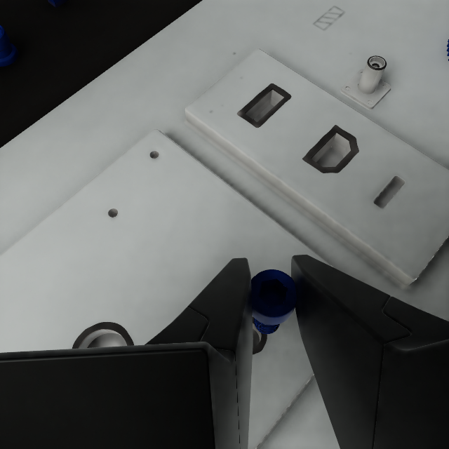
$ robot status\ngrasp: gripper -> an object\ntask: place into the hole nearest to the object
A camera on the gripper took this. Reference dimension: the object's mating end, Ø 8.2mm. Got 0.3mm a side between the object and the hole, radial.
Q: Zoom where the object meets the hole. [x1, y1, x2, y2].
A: [200, 290, 300, 390]
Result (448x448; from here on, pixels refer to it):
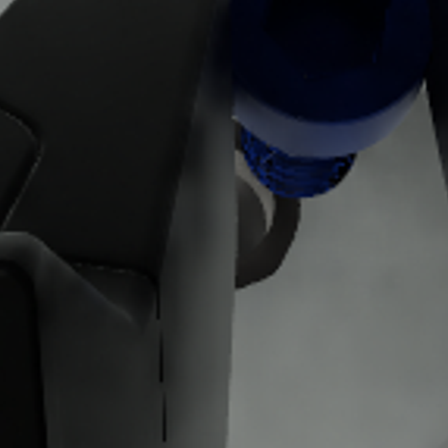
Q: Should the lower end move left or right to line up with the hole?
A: left
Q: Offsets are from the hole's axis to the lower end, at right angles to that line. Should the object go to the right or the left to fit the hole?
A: It should go to the left.
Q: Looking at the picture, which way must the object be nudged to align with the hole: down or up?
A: Down
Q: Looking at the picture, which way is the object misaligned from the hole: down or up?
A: Up
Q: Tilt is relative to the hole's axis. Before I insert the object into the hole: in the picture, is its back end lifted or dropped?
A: Lifted
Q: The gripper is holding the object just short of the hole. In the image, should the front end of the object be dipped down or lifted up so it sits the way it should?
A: up
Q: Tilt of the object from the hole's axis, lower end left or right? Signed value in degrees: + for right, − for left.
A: 2
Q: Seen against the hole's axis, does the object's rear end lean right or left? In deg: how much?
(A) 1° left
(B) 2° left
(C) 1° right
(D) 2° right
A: B
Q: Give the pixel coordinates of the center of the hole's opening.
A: [216, 201]
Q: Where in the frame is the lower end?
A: [298, 139]
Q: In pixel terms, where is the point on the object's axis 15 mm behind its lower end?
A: [311, 78]
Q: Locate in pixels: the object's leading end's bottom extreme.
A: [301, 199]
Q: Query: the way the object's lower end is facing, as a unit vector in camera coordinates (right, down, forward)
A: [0.04, 0.46, 0.89]
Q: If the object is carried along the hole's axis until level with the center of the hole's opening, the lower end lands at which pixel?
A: [283, 177]
